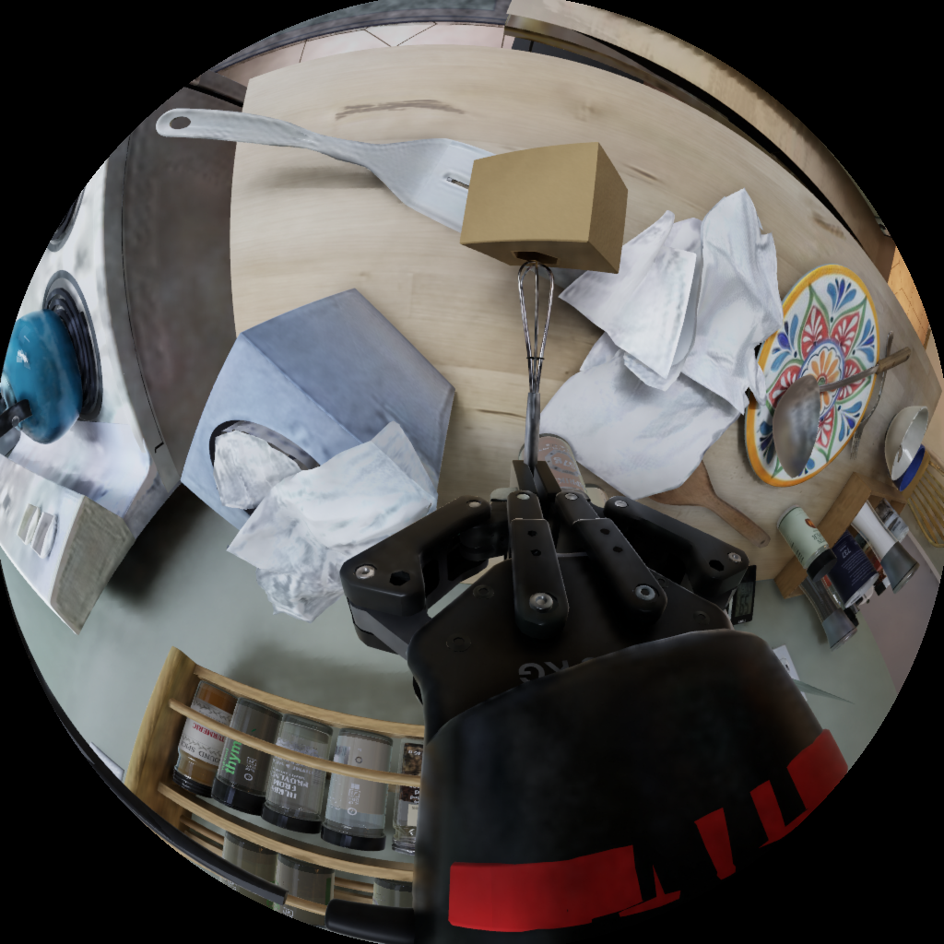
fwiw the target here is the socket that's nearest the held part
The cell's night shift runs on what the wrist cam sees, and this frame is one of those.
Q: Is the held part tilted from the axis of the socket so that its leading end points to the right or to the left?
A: Left
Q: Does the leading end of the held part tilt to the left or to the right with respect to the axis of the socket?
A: Left
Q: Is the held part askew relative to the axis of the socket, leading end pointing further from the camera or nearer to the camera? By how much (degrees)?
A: Further, 7°
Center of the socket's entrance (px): (536, 257)
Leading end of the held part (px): (536, 260)
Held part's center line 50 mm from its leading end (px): (534, 361)
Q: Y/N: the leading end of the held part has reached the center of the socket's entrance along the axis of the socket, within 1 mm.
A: Yes
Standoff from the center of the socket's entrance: 0.6 mm
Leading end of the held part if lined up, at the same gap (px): (535, 258)
